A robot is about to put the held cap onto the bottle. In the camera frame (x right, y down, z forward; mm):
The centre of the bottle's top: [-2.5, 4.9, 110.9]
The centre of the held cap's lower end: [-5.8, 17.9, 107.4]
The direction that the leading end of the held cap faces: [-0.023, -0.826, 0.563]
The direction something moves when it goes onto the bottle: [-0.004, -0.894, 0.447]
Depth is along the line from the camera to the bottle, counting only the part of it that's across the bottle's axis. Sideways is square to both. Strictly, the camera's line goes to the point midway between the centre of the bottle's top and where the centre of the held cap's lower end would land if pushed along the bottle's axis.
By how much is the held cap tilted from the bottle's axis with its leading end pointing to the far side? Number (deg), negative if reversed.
7.7

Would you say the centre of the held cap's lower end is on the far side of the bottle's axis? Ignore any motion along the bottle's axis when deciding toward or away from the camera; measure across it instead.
Yes

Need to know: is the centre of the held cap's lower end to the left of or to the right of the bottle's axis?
Left

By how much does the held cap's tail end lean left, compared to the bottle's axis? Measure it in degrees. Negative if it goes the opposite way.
-0.8
